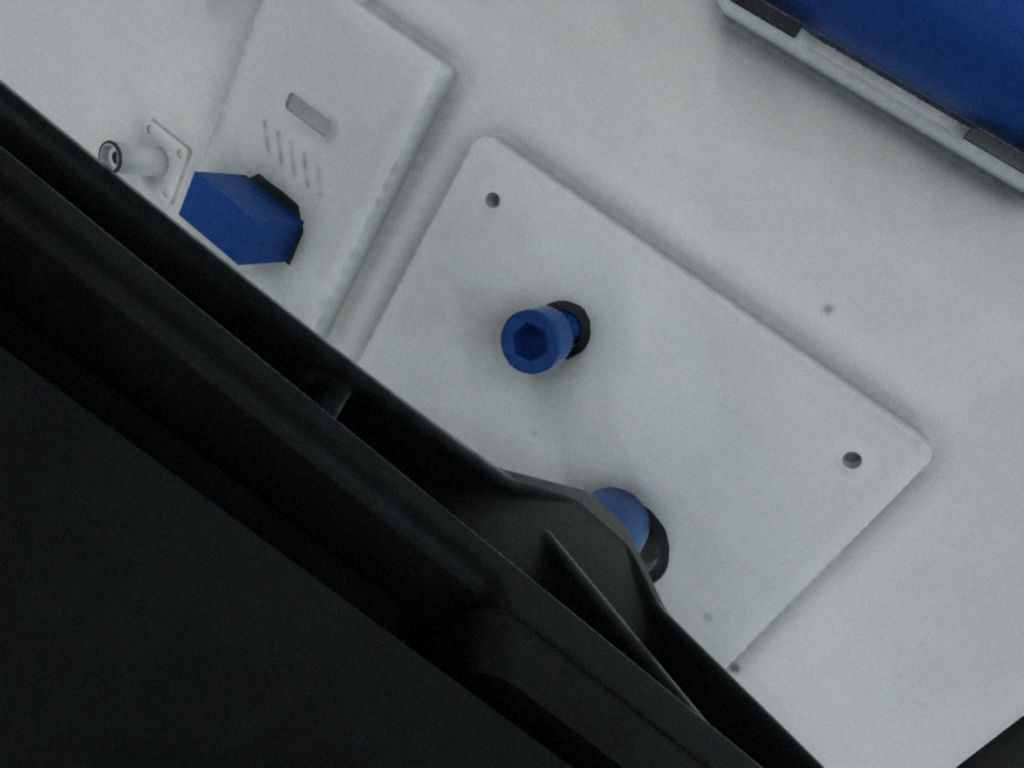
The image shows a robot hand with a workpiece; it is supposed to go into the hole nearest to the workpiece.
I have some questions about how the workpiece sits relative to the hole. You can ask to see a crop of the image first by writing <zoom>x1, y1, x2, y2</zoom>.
<zoom>550, 400, 800, 650</zoom>
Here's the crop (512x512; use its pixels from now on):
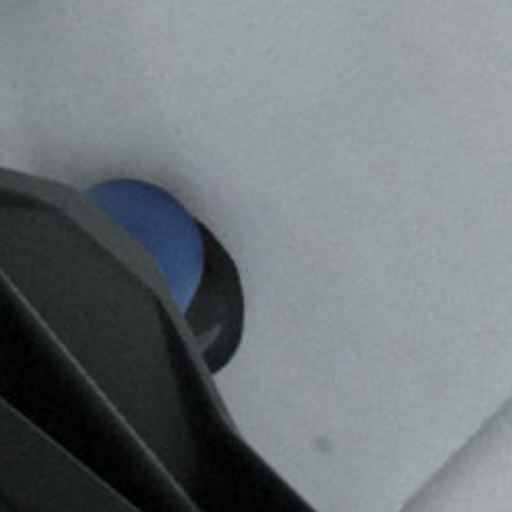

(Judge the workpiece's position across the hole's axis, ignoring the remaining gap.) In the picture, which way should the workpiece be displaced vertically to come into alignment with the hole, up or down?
Down

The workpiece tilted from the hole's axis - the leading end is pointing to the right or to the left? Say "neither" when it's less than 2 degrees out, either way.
Left

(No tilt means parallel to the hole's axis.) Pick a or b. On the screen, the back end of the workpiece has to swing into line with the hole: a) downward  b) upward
a

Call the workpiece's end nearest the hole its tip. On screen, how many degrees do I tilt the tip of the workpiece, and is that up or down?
6°, up
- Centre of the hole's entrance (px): (145, 295)
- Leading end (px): (129, 250)
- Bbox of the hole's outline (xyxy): [70, 219, 223, 368]
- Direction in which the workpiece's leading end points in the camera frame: [0.33, -0.11, 0.94]
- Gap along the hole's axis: 2.0 mm
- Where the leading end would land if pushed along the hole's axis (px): (134, 243)
